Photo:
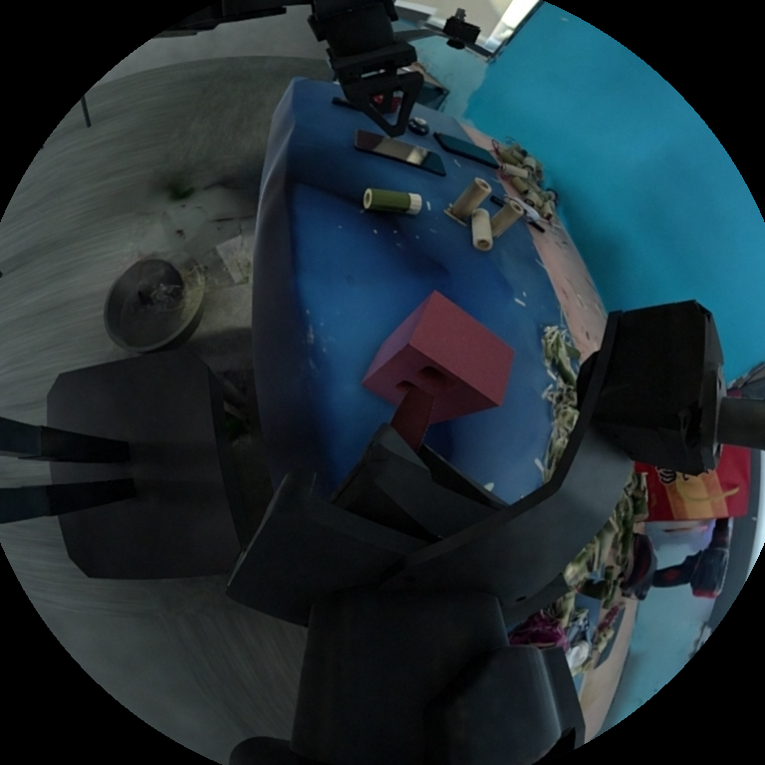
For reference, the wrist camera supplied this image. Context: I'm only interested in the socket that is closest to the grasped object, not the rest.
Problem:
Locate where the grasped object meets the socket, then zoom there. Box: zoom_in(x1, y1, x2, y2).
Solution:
zoom_in(370, 330, 480, 440)
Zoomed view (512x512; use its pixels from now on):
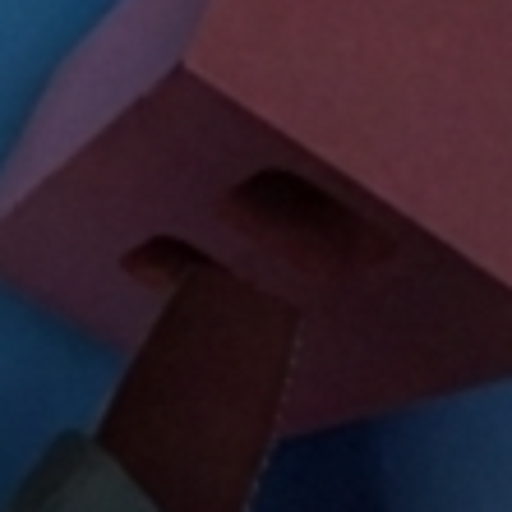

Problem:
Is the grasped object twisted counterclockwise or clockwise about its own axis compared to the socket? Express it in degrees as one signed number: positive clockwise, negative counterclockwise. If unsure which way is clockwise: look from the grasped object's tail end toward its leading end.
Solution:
-14

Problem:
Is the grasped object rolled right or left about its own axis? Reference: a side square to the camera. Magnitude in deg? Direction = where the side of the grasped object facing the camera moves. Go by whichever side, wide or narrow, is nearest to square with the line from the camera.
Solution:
Right, 6 deg

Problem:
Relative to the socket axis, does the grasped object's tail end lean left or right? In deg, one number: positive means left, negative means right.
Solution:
-1
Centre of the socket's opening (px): [303, 227]
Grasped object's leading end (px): [235, 305]
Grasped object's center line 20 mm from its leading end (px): [176, 445]
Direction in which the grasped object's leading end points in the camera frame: [0.40, -0.83, 0.38]

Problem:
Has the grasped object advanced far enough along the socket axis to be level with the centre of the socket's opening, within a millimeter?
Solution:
No
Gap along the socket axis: 14.8 mm
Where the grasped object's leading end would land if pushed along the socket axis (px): [276, 210]
